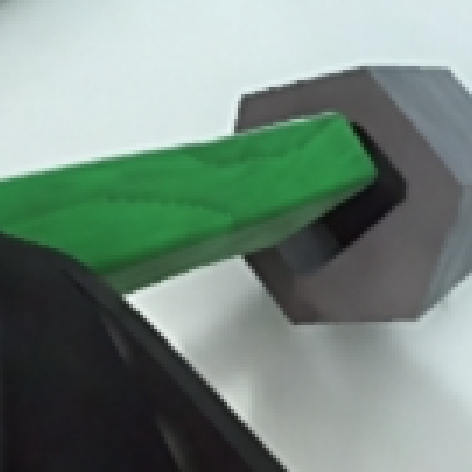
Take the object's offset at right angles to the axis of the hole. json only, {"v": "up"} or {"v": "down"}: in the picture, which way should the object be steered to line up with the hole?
{"v": "down"}

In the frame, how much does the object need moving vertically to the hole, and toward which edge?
3.0 mm, toward the bottom edge

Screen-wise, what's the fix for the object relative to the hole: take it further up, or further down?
Take it further down on the screen.

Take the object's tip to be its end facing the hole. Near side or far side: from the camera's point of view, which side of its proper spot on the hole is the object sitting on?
Near side

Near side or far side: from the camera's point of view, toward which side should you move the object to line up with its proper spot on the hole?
Far side

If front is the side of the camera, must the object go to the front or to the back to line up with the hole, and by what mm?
To the back, 1.1 mm.

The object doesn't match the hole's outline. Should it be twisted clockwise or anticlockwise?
anticlockwise

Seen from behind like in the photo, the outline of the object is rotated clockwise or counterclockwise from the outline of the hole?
clockwise
